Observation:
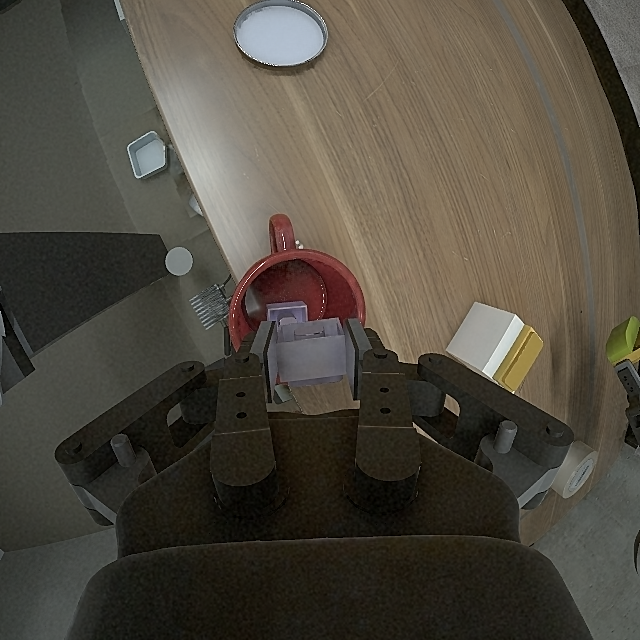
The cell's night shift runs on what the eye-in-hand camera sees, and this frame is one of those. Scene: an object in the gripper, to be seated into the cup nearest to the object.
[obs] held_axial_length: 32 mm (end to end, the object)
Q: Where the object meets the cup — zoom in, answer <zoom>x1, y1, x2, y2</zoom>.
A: <zoom>170, 210, 420, 460</zoom>
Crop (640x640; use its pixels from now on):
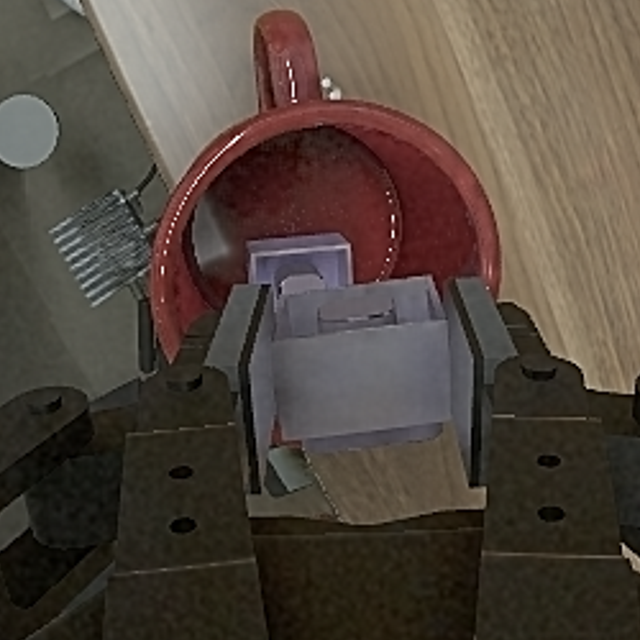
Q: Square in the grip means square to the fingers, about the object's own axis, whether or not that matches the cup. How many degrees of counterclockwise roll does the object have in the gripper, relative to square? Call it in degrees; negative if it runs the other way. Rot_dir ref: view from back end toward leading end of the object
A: 6
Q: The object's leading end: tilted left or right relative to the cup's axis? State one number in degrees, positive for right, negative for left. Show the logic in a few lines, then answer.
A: Leading end at (361, 327)
30 mm back along its center line: (362, 378)
If it were straight, that would be at (397, 376)
The difference has a component of 33.7 px left
At about 5.47 px/mm, that's 33.7 / 5.47 = 6.2 mm
Its back end leans asin(6.2 / 30) = 12° that way, so its leading end points right
Final answer: 12
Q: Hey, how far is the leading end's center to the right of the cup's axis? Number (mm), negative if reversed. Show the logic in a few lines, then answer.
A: Leading end at (361, 327), cup at (333, 283)
Gap along the axis ≈ 37.6 mm
Pushed straight in, it lands at (329, 284)
Its miss has a component of 4.0 px left
Scale that way ≈ 3.87 px/mm
Offset = 4.0 / 3.87 = 1.0 mm
Final answer: -1.0
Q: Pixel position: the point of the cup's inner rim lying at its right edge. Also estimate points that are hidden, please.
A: (486, 274)
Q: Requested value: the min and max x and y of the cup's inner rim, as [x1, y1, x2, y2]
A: [171, 121, 485, 431]
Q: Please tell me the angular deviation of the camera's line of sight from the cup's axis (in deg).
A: 18
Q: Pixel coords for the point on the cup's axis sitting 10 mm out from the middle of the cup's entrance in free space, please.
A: (341, 293)
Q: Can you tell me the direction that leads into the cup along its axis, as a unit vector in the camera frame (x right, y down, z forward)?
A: [-0.24, -0.24, 0.94]
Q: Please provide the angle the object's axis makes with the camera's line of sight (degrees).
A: 18
